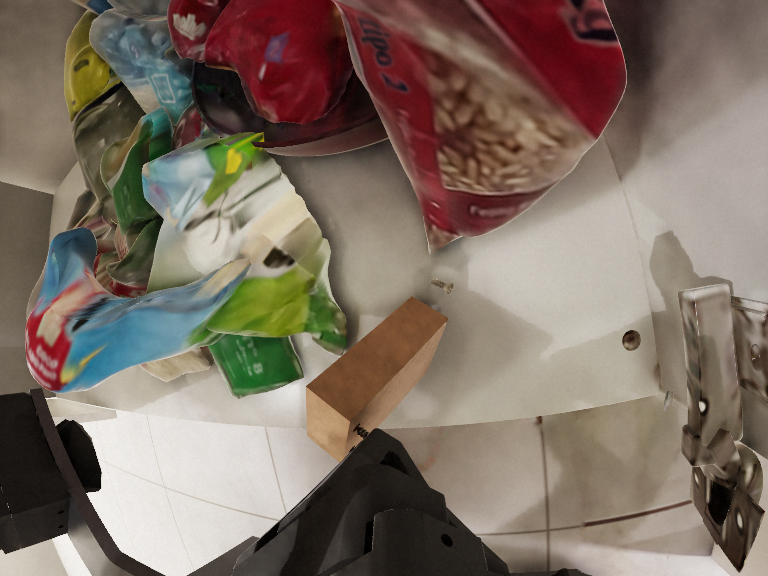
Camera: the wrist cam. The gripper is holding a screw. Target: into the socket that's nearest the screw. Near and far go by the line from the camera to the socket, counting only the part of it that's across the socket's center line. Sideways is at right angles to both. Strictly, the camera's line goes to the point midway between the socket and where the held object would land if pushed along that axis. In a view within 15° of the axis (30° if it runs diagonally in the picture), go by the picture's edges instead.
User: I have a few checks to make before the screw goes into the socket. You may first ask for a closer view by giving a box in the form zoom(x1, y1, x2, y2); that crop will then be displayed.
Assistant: zoom(300, 400, 400, 500)
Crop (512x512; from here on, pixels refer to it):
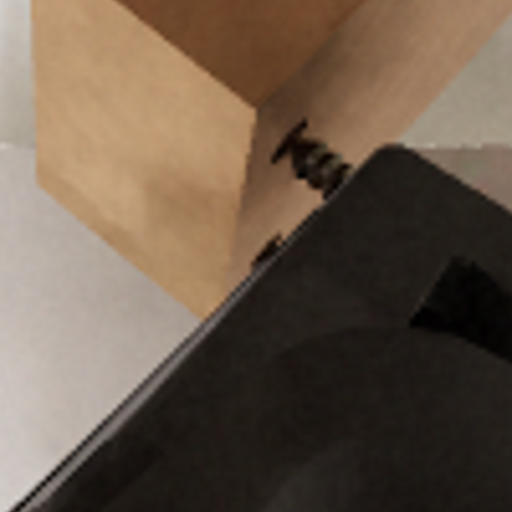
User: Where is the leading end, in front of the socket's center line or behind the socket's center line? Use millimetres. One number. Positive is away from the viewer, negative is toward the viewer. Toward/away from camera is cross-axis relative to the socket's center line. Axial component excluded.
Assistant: -1.6
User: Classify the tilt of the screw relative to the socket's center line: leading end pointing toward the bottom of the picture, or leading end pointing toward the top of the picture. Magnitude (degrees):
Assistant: 1° up
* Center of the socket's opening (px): (289, 141)
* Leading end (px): (293, 145)
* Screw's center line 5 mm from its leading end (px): (338, 181)
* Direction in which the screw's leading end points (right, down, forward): [-0.78, -0.50, 0.38]
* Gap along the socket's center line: 0.9 mm
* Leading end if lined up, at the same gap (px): (297, 147)
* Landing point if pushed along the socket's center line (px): (285, 139)
